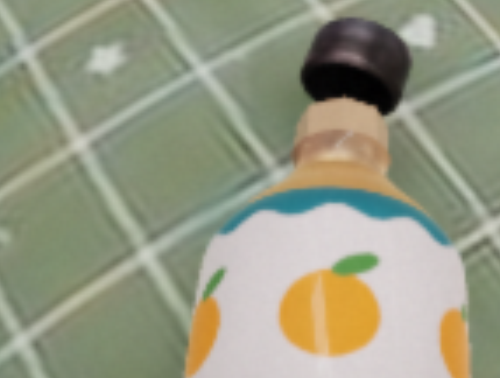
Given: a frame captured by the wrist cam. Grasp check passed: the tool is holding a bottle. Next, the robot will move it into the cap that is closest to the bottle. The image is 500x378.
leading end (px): (342, 126)
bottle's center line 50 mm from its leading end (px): (332, 288)
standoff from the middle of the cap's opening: 13 mm
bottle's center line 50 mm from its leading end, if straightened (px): (285, 292)
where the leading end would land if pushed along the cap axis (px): (355, 89)

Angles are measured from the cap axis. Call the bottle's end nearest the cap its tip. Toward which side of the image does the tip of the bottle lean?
Left

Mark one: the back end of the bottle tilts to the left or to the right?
right

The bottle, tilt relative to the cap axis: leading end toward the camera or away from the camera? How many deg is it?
away, 11°

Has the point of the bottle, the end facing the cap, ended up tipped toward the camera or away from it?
Away from it

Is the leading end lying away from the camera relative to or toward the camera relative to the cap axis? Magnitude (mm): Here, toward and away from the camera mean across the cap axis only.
toward, 3 mm
